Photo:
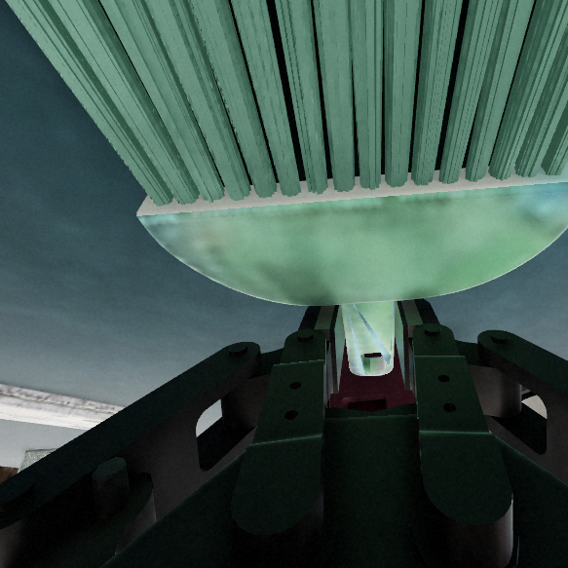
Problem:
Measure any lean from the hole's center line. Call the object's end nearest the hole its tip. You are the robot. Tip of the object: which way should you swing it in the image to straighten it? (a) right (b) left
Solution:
a
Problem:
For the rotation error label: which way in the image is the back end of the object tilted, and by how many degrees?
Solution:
Right, 10.8°
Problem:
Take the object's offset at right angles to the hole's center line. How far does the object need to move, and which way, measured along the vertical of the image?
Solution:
12 mm toward the bottom
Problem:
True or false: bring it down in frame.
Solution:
True
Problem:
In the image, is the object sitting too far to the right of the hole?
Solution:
Yes
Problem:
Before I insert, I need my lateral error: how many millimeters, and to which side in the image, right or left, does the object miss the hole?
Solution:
13 mm, right
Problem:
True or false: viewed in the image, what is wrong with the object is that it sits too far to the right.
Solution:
True
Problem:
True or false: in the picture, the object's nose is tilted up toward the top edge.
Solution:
False
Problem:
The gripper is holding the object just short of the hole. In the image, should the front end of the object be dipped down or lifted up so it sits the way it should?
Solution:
up
